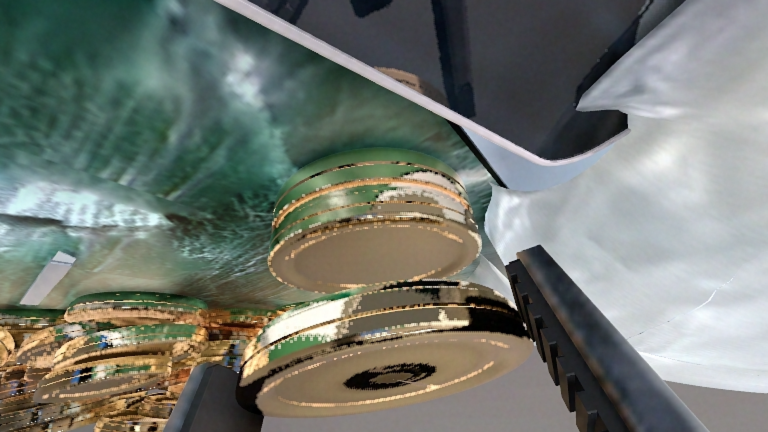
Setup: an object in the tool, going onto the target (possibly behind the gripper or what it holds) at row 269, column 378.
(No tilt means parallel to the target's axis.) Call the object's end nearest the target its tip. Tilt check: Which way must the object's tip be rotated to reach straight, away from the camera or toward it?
The tip must be rotated 13.3° toward the camera.

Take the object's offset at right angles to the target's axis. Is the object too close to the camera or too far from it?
Too close

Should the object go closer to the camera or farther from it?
Farther

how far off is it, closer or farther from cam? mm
closer, 8 mm

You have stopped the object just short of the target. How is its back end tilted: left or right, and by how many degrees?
Right, 3.0°

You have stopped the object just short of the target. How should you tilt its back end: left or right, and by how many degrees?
Left, 3.0°

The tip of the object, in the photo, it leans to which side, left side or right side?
left
